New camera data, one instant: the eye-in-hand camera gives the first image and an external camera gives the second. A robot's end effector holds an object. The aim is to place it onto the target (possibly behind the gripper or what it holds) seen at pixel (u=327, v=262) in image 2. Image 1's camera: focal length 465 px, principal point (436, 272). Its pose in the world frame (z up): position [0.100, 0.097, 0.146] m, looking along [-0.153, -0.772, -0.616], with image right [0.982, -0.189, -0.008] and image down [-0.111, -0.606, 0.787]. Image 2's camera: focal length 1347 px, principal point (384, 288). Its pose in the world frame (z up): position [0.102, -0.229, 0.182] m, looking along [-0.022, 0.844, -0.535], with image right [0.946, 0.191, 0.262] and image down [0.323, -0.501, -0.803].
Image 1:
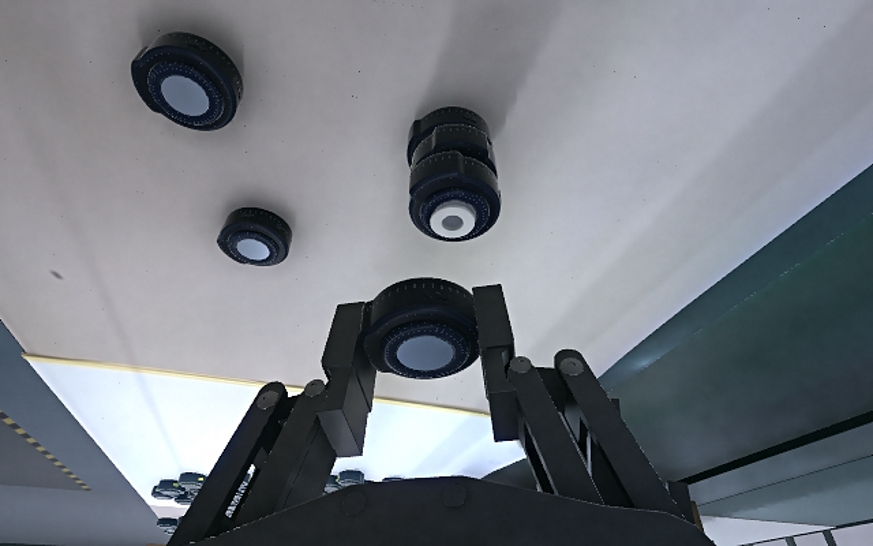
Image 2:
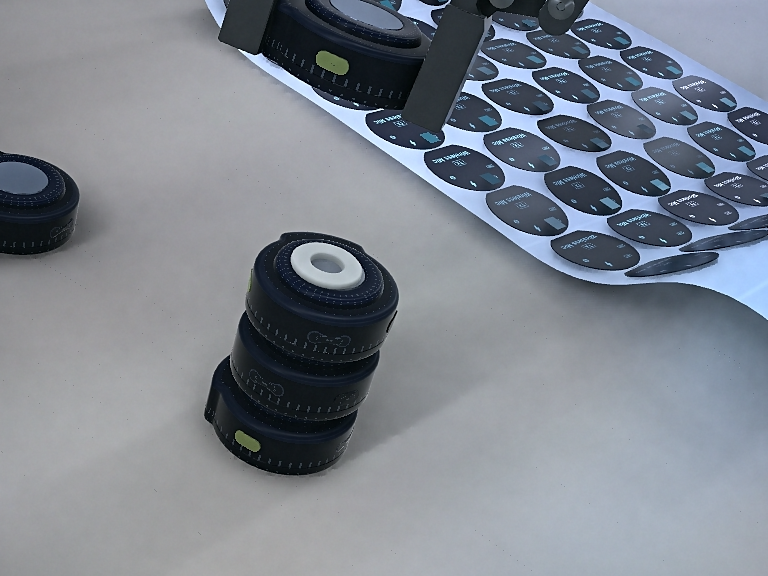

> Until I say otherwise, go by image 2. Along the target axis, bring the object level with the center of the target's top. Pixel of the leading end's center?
(294, 237)

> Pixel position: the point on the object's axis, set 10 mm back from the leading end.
(358, 22)

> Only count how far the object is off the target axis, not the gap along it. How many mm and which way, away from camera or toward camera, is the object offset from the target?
5 mm away from the camera.

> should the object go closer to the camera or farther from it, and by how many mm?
closer to the camera, 5 mm

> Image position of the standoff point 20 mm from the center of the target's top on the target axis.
(353, 174)

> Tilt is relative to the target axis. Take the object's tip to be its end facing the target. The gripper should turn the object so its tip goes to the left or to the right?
So the tip goes to the right.

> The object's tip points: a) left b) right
a

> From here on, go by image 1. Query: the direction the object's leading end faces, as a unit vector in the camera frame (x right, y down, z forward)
[-0.02, -0.69, 0.72]

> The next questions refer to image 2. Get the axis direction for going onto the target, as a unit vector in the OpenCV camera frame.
[-0.26, 0.80, 0.54]

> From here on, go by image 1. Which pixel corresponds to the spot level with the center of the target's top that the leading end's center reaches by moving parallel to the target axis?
(424, 216)

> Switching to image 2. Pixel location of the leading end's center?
(340, 72)

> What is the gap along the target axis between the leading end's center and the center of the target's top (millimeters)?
37 mm

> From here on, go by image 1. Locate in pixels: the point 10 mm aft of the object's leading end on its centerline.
(421, 347)

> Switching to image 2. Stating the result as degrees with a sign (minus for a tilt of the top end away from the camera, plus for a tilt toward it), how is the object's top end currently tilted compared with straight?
-7°

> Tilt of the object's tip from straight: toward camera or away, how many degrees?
Toward, 7°

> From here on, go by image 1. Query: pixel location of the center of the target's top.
(452, 223)

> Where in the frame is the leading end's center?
(421, 316)

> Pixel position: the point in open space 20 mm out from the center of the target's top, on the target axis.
(453, 273)

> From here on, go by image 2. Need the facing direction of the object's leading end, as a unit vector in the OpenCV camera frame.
[-0.34, 0.84, 0.42]

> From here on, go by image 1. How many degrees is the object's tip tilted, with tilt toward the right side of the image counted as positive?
-2°

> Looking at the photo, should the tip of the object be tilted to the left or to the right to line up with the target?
To the right.
